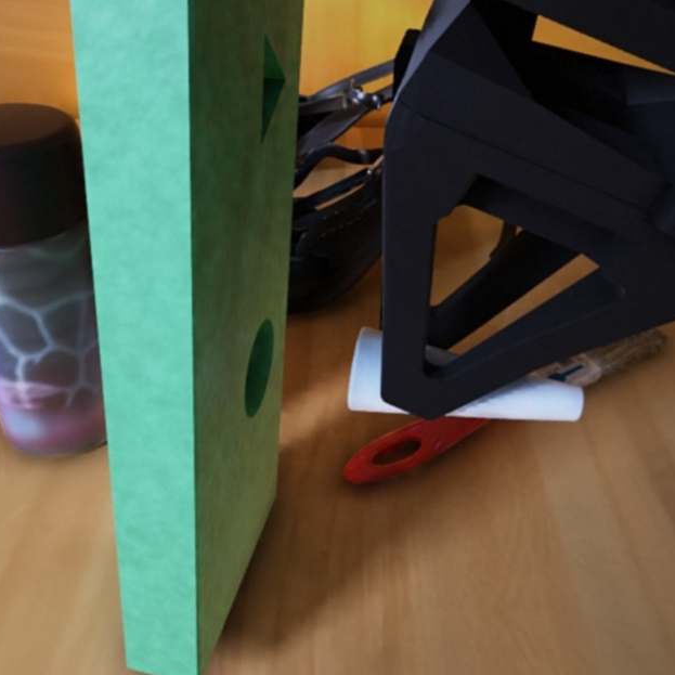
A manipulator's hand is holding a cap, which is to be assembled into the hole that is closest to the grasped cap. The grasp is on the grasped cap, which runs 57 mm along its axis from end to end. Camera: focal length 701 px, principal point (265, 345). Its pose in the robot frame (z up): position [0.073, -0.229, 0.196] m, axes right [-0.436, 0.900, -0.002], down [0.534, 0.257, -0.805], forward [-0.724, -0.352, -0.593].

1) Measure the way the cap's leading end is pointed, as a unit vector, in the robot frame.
[0.18, -0.98, 0.00]
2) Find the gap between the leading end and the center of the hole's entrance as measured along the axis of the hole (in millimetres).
26 mm
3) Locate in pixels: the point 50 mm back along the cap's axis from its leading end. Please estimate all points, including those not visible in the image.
(552, 399)
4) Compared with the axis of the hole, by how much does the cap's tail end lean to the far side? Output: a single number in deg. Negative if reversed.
0.1
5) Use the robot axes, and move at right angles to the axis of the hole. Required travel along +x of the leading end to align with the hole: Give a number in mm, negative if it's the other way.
0
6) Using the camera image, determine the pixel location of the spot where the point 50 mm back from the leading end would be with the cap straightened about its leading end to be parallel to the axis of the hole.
(552, 400)
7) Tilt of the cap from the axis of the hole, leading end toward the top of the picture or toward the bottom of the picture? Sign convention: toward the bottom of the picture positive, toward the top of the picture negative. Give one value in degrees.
0.3
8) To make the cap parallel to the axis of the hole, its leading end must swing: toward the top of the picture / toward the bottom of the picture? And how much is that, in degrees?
Up, 0.3°
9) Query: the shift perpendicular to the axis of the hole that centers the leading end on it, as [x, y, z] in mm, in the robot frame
[0.2, 0.0, -5.7]
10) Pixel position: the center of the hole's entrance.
(260, 368)
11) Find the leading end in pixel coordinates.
(355, 367)
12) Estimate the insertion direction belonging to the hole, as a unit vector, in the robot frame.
[0.17, -0.98, 0.00]
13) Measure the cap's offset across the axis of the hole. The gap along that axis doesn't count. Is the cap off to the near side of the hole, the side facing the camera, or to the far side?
near
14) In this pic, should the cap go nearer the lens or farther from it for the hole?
Farther
